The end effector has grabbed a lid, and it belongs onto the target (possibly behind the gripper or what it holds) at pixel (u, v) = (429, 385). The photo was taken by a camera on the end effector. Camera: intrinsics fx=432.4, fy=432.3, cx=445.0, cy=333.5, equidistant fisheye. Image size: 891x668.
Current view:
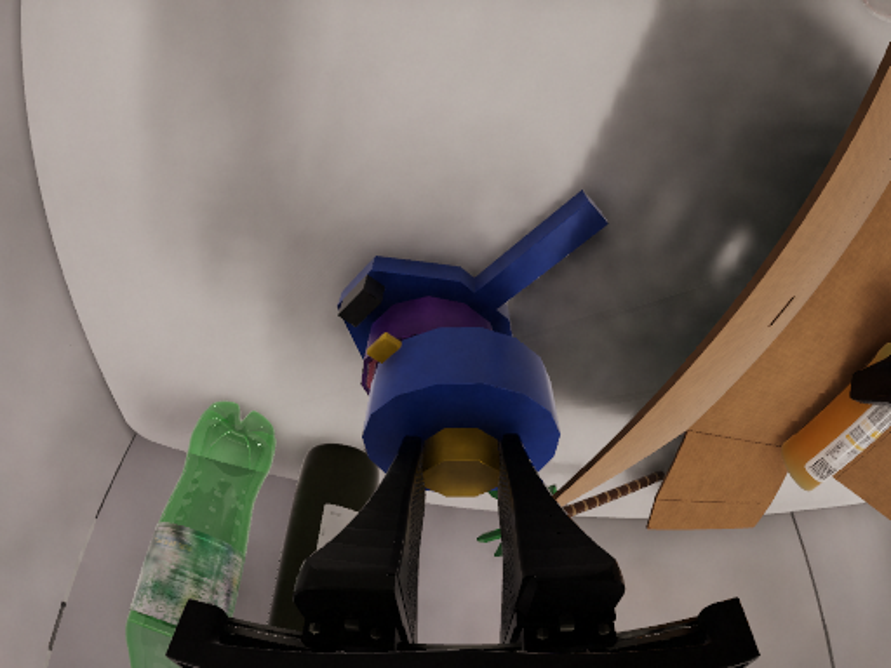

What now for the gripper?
Move the lid 13.2 mm to the left and 13.0 mm away from the viewer. Then push it straight on.
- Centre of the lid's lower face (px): (461, 394)
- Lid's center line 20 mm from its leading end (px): (461, 434)
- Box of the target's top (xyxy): [360, 333, 499, 425]
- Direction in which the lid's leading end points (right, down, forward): [0.02, -0.66, 0.75]
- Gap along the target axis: 15.3 mm
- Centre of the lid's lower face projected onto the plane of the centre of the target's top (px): (461, 366)
